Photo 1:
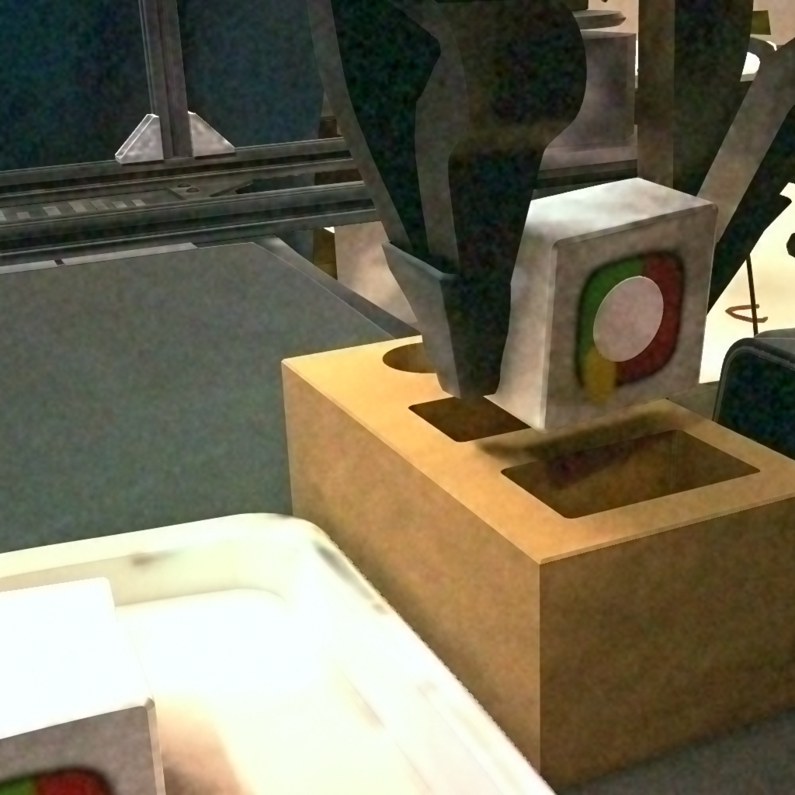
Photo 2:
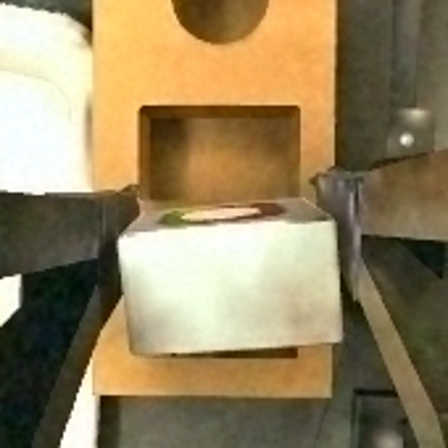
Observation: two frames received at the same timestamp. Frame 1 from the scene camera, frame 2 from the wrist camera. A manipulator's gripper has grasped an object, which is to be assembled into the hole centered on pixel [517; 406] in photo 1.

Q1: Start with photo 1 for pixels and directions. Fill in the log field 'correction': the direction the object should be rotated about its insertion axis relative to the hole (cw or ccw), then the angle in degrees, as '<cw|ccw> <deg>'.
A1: cw 5
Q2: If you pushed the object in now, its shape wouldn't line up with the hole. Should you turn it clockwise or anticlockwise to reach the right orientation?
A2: Turn it clockwise.
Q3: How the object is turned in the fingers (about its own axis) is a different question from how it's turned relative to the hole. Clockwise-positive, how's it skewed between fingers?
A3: -2°
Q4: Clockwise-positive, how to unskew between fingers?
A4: +2°
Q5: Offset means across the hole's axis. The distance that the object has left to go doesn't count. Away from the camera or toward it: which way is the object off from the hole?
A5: toward
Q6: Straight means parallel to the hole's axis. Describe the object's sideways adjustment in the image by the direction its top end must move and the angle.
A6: Left, 2°
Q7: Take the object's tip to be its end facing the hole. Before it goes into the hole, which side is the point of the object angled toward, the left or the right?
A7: It's angled toward the left.
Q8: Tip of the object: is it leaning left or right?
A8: Left.
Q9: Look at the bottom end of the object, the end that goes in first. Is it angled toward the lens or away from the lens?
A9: away
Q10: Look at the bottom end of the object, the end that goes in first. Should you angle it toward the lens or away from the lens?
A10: toward
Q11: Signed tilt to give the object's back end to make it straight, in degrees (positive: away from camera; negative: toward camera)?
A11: +5°
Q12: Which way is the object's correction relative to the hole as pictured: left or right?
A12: Left
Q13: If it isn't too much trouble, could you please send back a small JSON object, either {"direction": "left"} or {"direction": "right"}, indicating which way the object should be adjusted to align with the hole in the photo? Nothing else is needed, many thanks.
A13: {"direction": "left"}
